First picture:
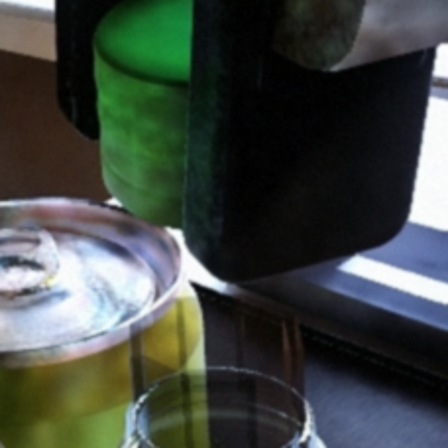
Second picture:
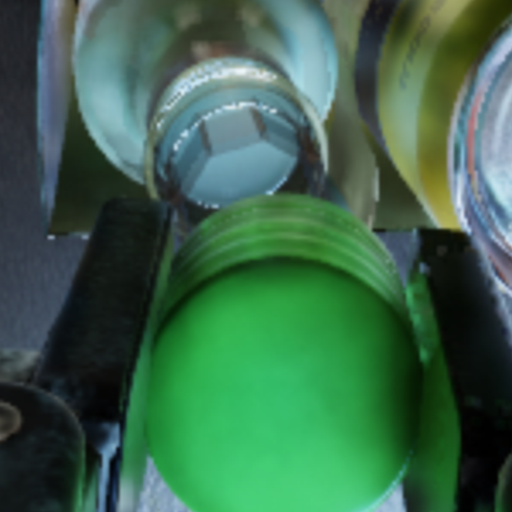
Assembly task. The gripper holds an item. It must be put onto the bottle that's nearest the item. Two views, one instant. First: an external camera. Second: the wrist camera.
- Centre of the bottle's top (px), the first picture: (213, 335)
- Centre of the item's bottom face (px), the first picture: (220, 166)
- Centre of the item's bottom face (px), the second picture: (282, 316)
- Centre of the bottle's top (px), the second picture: (254, 213)
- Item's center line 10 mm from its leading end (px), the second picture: (282, 361)
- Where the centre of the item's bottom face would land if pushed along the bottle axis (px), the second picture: (256, 231)
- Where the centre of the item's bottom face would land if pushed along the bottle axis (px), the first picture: (228, 328)
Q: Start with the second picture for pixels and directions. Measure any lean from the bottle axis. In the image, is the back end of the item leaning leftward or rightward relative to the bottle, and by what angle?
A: Leftward, 7.0°
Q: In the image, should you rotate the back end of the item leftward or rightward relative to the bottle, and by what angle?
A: Rightward, 7.0°
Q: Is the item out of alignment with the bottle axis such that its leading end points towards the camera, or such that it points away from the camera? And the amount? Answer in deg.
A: 6.7° away
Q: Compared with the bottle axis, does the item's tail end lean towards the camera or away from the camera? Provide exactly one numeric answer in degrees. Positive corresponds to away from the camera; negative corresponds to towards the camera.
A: -6.7
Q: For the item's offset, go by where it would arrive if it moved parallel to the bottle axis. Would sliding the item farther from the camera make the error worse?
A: Yes
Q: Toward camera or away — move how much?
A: 2 mm toward the camera.
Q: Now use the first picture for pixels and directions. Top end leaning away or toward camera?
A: toward
